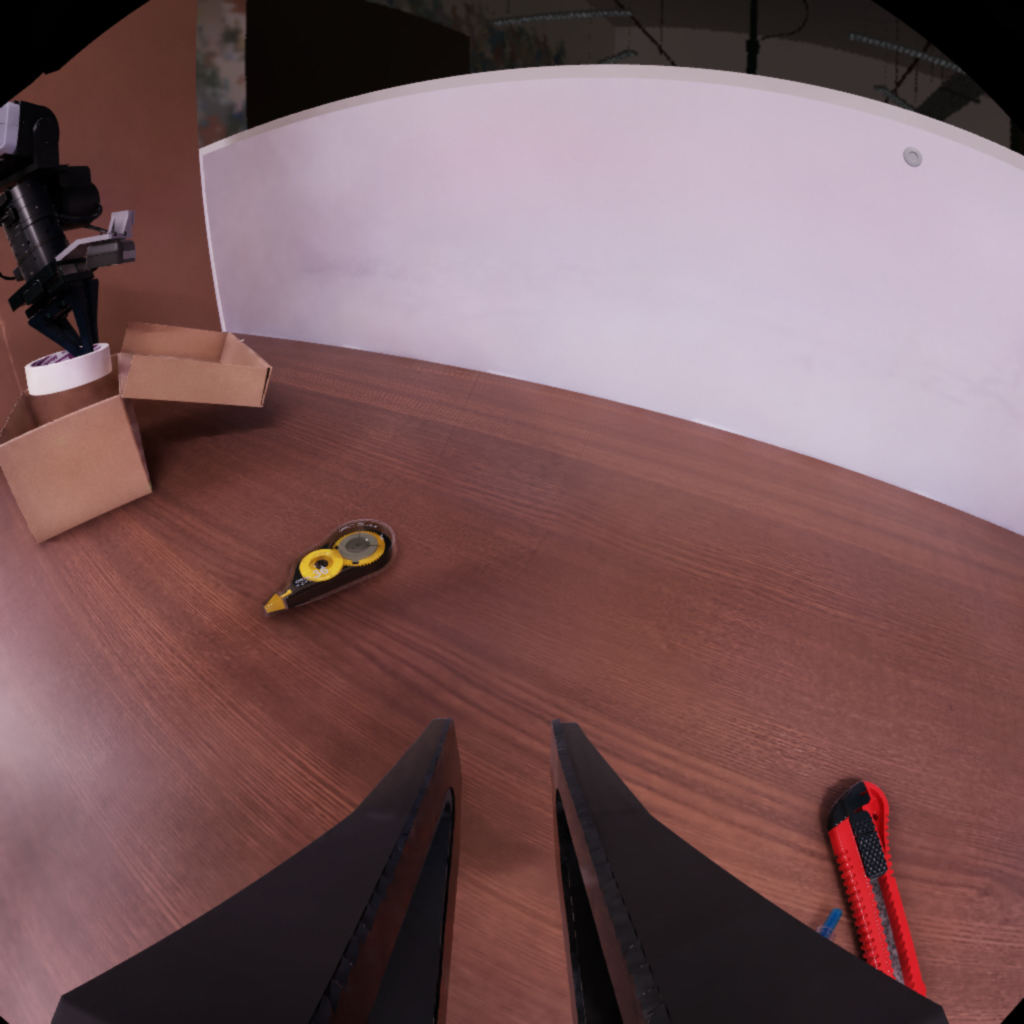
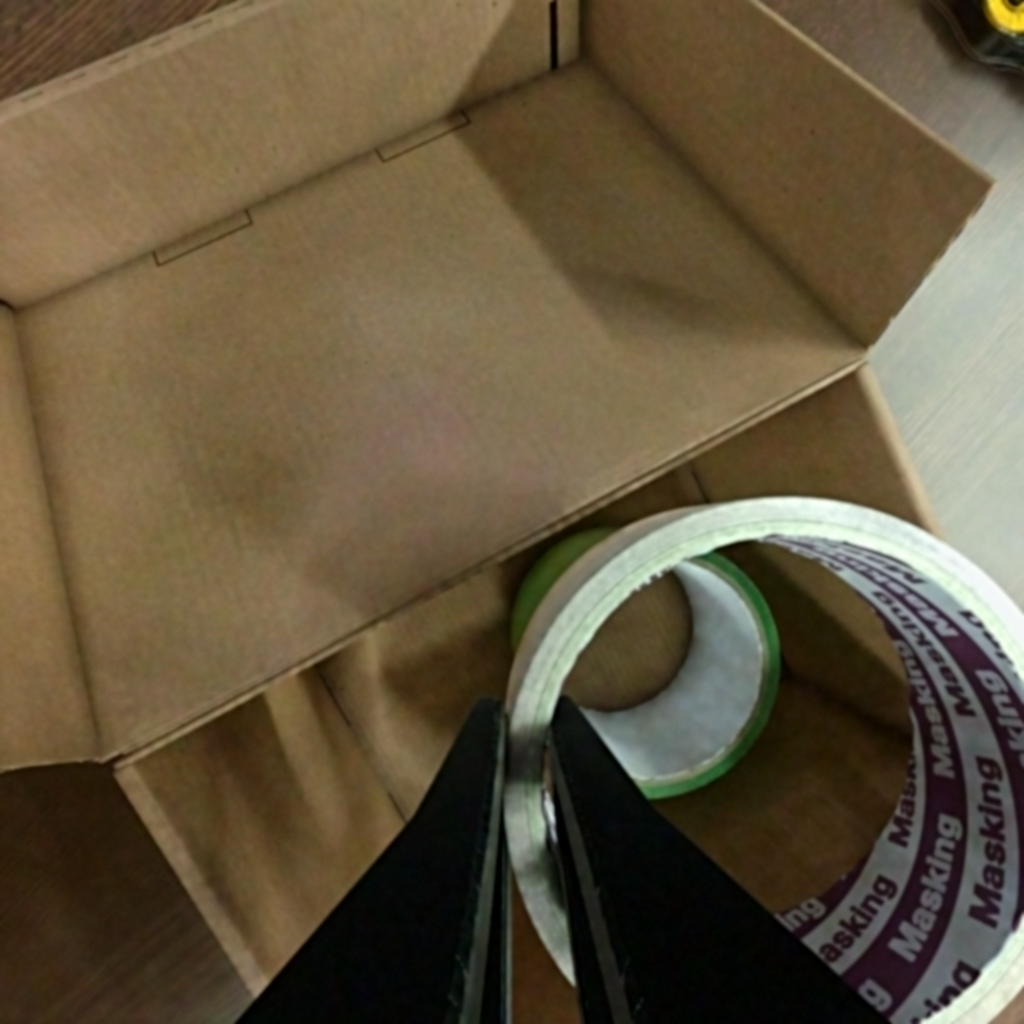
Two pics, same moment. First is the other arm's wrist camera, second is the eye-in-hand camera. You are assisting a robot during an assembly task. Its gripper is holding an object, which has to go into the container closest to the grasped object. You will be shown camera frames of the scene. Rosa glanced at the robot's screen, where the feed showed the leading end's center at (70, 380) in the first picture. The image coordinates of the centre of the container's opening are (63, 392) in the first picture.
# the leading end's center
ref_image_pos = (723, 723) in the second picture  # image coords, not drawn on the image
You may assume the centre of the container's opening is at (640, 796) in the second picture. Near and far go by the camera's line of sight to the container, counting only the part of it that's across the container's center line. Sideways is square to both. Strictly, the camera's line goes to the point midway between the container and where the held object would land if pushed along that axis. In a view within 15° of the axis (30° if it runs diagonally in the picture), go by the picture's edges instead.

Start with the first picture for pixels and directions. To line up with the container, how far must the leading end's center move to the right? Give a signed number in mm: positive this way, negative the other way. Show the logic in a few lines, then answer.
Leading end at (70, 380), container at (63, 392)
Gap along the axis ≈ 13.2 mm
Pushed straight in, it lands at (74, 392)
Its miss has a component of 10.5 px to the right
Scale that way ≈ 0.95 px/mm
Offset = 10.5 / 0.95 = 11.1 mm
Answer: -11.1
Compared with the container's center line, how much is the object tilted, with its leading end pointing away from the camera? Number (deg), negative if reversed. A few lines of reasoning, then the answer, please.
If it were straight, the object would be seen about 79° from end-on
It's seen about 81° from end-on
Its rear end leans 81 - 79 = 2° further from the camera, so its leading end points nearer to the camera
Answer: -2
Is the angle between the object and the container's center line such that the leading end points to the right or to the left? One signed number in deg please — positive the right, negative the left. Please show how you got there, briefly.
Leading end at (70, 380)
20 mm back along its center line: (67, 360)
If it were straight, that would be at (65, 361)
The difference has a component of 2.5 px to the right
At about 0.99 px/mm, that's 2.5 / 0.99 = 2.5 mm
Its rear end leans asin(2.5 / 20) = 7° that way, so its leading end points to the left
Answer: -7
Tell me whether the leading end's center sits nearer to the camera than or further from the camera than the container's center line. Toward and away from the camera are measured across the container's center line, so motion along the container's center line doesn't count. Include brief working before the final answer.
The first picture: leading end at (70, 380), container at (63, 392)
The second picture: leading end at (723, 723), container at (640, 796)
Let g be the gap along the axis, d the offset away from the first picture's camera, and s the offset to the right in the first picture
s ≈ 11.1 mm
In the first picture it looks 7.8 mm out along the axis: 0.98 g + 0.21 d = 7.8
In the second picture it looks 22.4 mm across the axis (right is positive): -0.99 d - 0.12 s = 22.4
Solving: g = 13.1 mm, d = -24.0 mm
Answer: Nearer
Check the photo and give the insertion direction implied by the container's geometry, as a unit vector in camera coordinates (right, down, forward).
[-0.02, 0.81, 0.58]
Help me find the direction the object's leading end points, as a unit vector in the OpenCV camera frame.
[-0.08, 0.87, 0.48]
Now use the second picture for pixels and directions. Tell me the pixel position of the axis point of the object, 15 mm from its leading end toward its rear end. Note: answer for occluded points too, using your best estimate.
(761, 758)
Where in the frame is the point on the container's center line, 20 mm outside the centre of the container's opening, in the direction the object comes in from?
(678, 862)
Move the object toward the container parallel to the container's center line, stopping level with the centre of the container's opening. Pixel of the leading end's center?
(693, 696)
